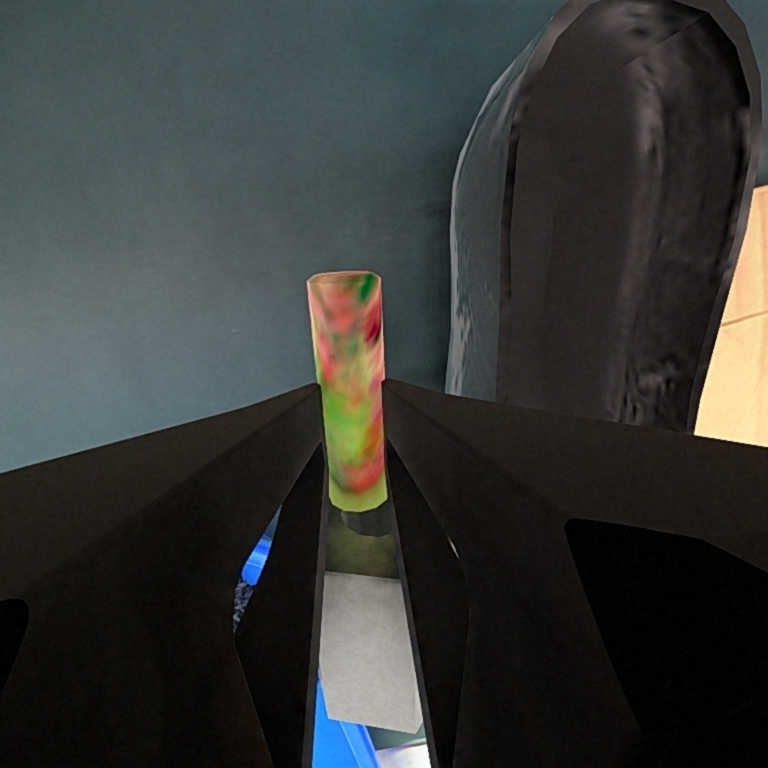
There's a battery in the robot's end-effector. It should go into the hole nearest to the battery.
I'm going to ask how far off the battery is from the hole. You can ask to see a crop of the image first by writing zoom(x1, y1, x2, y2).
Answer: zoom(150, 280, 500, 630)
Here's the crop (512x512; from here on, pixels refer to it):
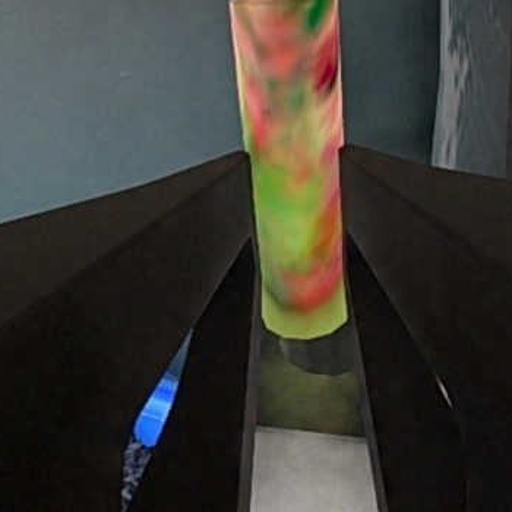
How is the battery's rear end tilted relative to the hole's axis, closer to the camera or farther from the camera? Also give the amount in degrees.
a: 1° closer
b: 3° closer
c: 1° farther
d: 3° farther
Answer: d
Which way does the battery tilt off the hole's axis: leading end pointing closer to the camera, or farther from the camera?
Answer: Closer
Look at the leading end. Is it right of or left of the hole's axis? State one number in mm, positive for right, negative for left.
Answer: -3.7
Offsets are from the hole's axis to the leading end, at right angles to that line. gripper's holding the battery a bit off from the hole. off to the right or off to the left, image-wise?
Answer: to the left
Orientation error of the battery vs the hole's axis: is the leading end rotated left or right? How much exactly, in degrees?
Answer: 0°
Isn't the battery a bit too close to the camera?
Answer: No
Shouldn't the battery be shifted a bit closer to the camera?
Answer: Yes
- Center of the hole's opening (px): (331, 337)
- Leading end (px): (306, 316)
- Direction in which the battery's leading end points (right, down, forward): [0.04, 0.94, 0.35]
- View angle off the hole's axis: 49°
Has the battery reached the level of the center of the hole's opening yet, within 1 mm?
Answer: No
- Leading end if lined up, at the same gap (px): (330, 320)
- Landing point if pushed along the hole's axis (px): (307, 332)
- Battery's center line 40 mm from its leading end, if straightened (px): (288, 71)
